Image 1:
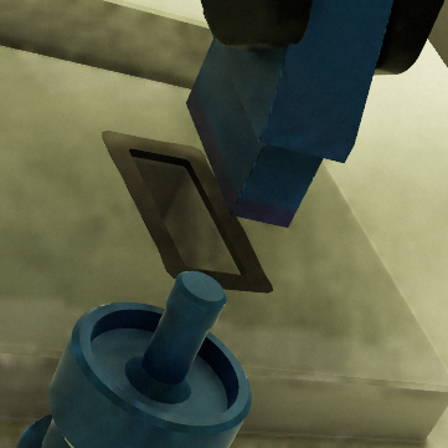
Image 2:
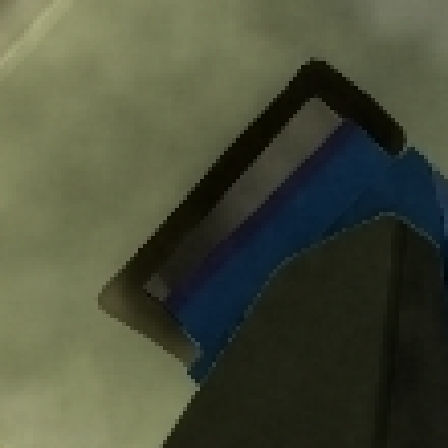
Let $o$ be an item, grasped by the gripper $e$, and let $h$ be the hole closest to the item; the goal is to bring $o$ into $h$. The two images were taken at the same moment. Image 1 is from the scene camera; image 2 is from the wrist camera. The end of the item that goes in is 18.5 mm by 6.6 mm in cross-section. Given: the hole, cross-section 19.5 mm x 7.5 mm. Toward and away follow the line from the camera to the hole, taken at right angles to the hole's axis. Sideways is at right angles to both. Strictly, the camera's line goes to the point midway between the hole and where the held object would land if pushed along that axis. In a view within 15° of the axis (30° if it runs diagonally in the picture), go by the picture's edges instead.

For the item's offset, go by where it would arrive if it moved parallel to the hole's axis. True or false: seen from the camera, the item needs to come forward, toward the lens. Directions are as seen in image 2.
False

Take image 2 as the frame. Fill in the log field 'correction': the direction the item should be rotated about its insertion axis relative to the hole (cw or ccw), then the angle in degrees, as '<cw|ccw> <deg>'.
ccw 5

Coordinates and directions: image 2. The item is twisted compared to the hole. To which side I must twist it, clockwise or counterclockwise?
Counterclockwise
